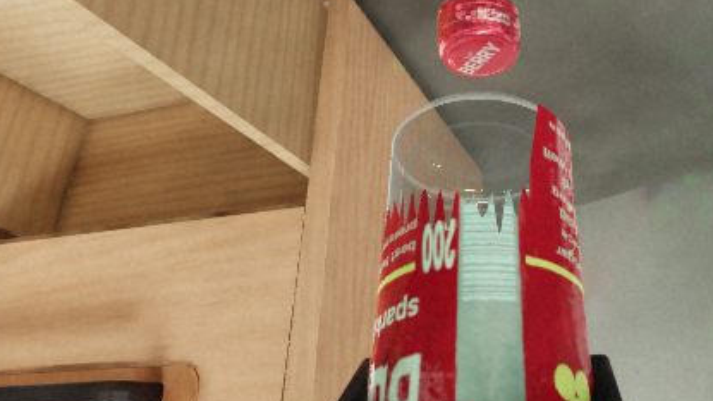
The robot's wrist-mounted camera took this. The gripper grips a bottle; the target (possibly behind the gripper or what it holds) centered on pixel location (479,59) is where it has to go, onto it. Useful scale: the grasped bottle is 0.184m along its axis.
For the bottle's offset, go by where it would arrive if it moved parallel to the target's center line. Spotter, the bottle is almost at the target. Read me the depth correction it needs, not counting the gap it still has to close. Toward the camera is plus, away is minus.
-2 mm

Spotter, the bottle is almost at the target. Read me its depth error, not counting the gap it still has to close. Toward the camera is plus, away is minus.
+2 mm

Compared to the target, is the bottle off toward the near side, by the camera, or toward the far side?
Toward the near side, 2 mm.

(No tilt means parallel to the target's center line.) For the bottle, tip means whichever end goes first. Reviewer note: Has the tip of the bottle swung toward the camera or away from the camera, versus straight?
The tip has swung 12° away from the camera.
